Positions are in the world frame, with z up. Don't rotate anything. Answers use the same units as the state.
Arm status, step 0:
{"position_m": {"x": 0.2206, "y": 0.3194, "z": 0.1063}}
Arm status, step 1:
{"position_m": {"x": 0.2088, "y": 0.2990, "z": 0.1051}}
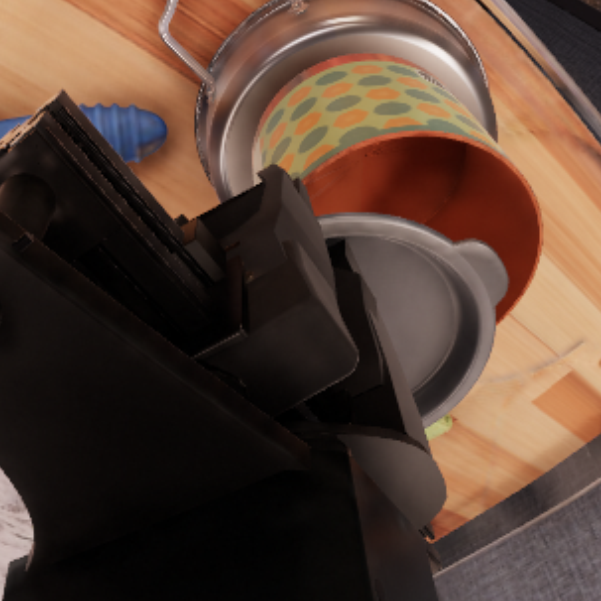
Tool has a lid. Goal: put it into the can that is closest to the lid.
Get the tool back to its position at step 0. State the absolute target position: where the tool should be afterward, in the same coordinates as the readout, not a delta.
{"x": 0.2206, "y": 0.3194, "z": 0.1063}

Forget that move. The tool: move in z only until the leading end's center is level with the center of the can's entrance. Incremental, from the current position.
{"x": 0.0000, "y": 0.0000, "z": -0.0100}
